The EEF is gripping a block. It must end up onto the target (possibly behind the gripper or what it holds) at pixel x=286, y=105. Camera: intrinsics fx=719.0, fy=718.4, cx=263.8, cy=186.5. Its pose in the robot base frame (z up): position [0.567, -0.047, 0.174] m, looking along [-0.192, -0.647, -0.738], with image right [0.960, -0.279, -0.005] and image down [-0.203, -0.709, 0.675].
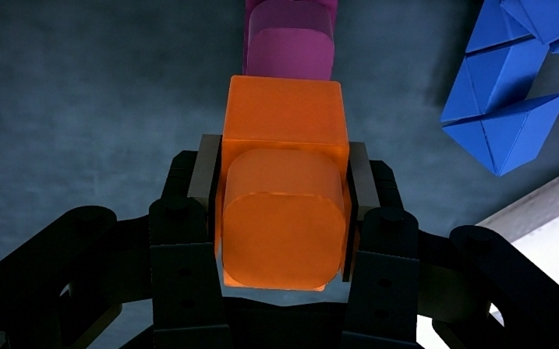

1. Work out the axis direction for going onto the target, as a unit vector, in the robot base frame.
[0.00, 0.00, -1.00]
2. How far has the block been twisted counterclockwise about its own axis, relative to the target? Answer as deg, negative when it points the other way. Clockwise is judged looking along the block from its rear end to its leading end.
1.3
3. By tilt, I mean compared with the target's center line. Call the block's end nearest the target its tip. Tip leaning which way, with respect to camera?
Away from the camera.
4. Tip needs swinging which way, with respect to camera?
Toward the camera.
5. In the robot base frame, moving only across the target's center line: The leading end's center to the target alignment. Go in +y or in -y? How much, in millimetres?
-y, 2.3 mm
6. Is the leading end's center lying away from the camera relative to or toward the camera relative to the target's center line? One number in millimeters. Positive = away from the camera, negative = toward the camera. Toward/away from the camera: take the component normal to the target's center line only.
-1.8
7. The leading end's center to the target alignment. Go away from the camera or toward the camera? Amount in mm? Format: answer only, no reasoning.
Away, 1.8 mm
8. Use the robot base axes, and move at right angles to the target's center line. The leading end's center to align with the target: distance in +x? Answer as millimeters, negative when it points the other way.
2.1
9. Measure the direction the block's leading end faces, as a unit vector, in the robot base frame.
[-0.03, -0.15, -0.99]
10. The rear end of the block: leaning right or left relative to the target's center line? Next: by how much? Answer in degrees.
Left, 0.6°
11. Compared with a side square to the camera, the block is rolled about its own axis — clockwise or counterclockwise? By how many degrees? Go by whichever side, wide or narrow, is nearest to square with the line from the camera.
Clockwise, 2.9°
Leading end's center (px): [279, 172]
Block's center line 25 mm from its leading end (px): [279, 220]
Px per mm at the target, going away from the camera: 2.3
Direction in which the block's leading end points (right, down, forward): [0.02, -0.55, 0.83]
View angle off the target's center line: 36.0°
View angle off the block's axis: 32.4°
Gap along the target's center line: 37.1 mm
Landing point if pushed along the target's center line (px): [278, 101]
